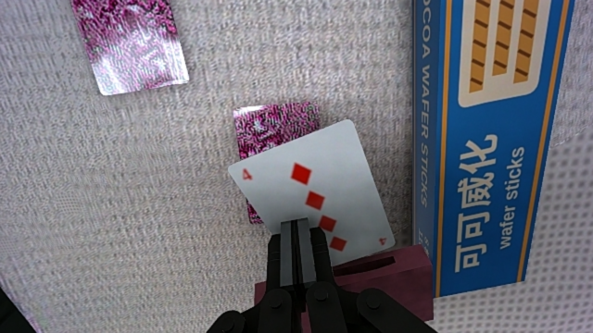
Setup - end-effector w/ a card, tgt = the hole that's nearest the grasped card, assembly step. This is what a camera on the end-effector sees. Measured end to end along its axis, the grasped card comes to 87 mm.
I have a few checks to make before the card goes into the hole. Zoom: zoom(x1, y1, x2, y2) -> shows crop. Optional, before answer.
zoom(210, 80, 430, 300)
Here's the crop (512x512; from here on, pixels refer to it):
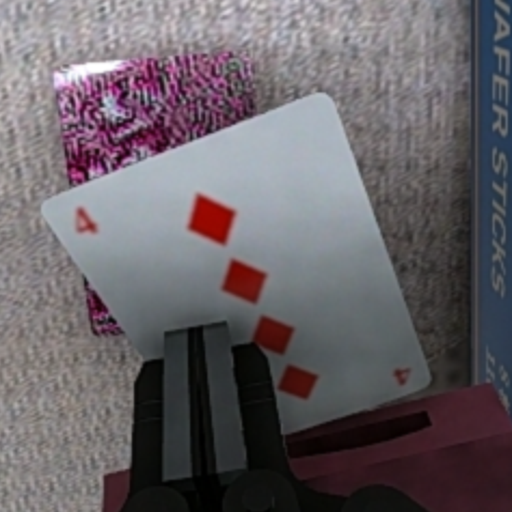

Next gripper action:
Tilt the card's tail end 8° right, pivoting on its leading end. Move the card 5.3 mm left and 2.5 mm to the near side. Then slide it straight in.

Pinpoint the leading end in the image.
(321, 422)

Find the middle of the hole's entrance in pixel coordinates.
(306, 449)

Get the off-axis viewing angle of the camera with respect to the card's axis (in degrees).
37

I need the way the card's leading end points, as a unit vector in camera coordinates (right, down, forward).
[0.39, 0.73, 0.56]

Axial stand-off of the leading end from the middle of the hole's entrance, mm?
5.3 mm

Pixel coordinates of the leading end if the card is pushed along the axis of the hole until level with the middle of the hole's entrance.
(324, 435)

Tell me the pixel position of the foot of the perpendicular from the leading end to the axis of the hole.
(302, 436)
